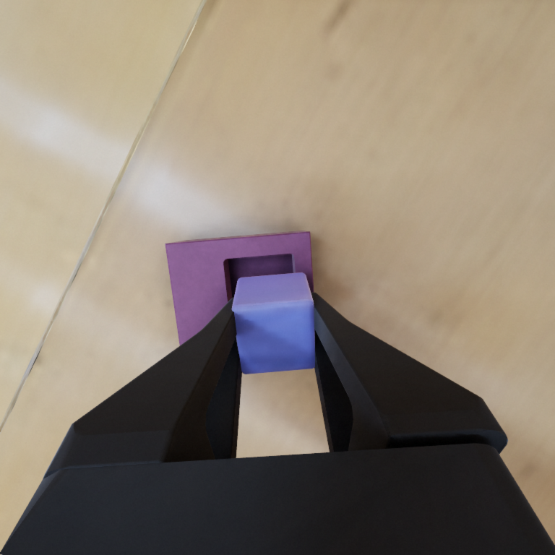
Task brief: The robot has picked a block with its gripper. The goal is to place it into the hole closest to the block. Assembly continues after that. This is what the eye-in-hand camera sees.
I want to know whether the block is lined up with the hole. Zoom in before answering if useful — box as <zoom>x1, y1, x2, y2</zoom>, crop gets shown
<zoom>200, 220, 350, 370</zoom>
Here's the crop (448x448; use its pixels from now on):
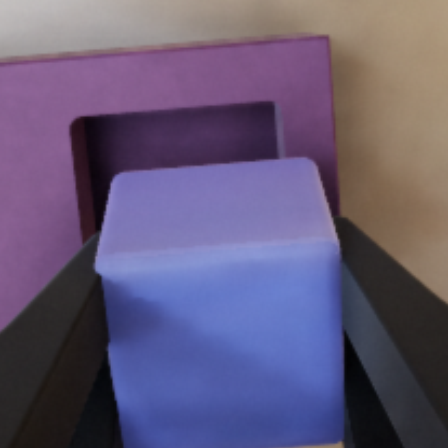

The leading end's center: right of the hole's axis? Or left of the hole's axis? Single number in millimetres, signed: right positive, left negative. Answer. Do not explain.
5

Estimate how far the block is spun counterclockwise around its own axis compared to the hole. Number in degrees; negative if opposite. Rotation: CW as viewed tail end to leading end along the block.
0

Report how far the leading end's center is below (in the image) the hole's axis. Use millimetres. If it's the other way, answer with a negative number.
4

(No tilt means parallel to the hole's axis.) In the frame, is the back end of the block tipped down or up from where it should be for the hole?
down

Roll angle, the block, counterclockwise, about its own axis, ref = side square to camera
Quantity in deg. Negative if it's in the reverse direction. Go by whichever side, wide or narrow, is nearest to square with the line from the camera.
2
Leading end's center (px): [221, 254]
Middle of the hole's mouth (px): [184, 217]
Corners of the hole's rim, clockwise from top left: [67, 117], [281, 99], [296, 313], [92, 331]
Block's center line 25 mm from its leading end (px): [226, 355]
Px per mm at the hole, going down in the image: 6.4
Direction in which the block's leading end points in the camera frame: [-0.03, -0.41, 0.91]

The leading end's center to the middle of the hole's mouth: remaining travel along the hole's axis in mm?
Hard to tell when looking along the axis: roughly 0 to 11 mm. A look from the side would settle it.
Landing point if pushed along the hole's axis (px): [220, 244]
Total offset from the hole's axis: 7 mm
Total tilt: 15 deg
